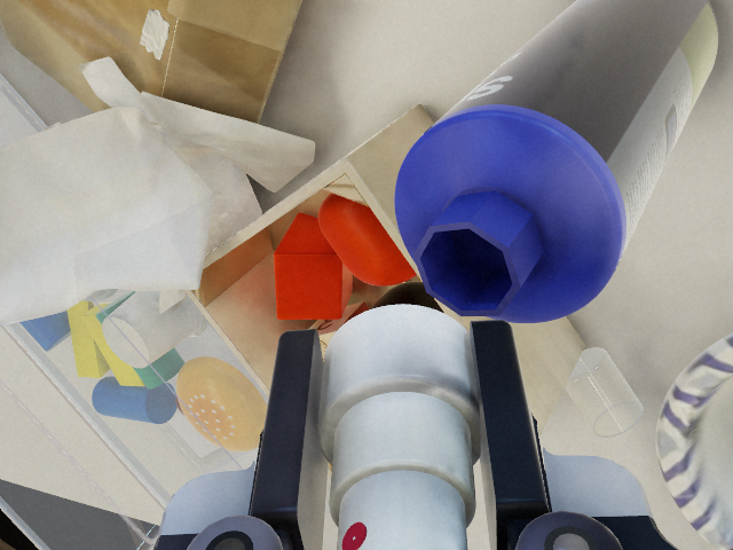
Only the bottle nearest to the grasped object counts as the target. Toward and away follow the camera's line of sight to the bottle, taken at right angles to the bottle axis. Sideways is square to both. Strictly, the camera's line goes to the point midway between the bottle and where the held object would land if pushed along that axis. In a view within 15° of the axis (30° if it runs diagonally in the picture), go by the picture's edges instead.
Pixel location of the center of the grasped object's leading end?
[401, 364]

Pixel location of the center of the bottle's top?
[465, 271]

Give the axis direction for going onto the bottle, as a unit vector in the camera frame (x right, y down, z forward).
[0.49, -0.50, 0.71]

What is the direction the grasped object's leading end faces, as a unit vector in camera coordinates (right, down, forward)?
[0.02, -0.58, 0.82]

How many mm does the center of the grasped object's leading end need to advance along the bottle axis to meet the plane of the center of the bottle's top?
23.4 mm

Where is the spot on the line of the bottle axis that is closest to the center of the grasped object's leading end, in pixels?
[411, 339]

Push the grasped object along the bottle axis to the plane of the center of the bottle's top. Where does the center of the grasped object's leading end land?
[454, 295]

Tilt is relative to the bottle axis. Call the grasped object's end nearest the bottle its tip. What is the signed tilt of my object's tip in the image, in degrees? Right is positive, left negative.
-25°

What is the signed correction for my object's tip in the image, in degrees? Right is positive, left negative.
25°

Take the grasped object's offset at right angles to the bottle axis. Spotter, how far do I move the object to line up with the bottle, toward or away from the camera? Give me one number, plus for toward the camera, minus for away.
+6.5 mm
